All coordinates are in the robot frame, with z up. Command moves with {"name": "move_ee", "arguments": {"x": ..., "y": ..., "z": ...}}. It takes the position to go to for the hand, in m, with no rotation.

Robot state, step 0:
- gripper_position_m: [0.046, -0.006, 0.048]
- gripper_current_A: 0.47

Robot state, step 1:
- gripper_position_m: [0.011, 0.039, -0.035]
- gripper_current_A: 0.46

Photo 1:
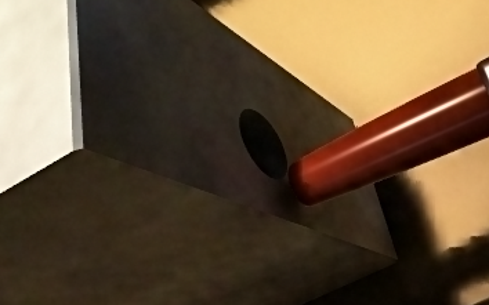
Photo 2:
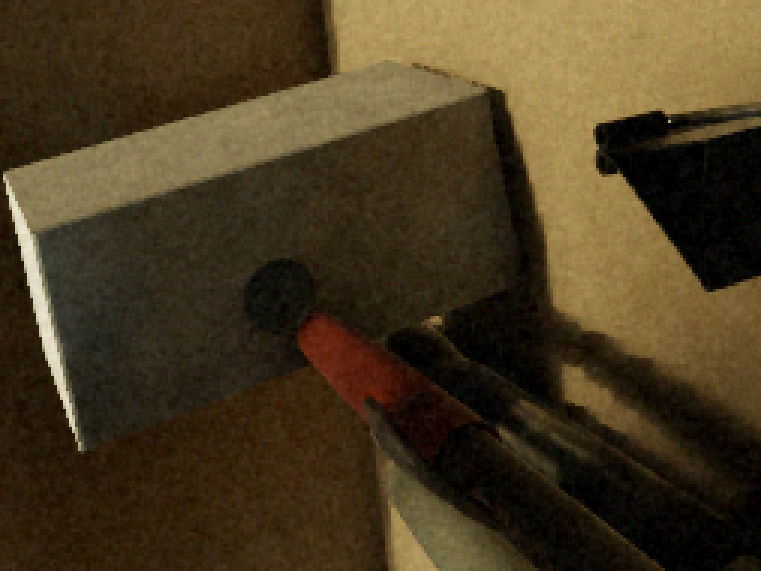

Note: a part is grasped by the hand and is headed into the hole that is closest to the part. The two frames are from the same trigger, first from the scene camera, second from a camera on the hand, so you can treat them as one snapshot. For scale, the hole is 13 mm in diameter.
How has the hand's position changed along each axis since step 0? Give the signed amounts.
[-0.035, 0.045, -0.083]
